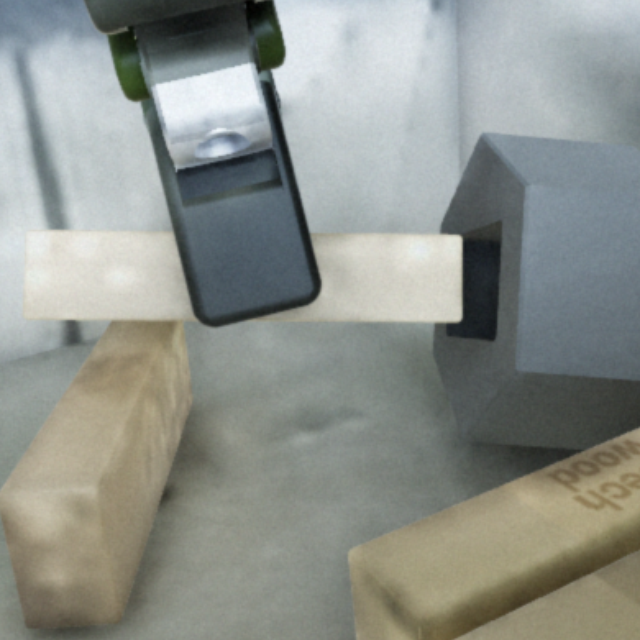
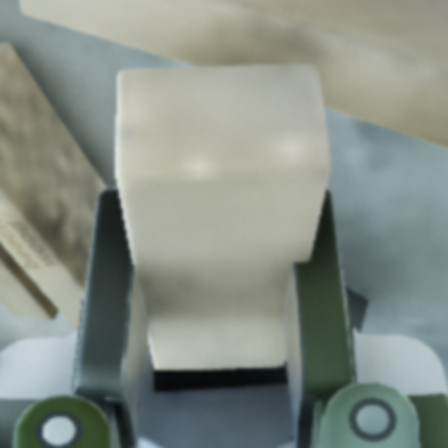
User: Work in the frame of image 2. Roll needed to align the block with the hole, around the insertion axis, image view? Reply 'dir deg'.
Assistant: ccw 2.0

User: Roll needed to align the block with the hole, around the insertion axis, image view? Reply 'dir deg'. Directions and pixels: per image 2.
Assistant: ccw 2.0

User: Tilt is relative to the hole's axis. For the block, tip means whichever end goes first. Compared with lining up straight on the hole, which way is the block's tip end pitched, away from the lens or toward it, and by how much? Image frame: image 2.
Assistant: Toward the lens, 3.7°
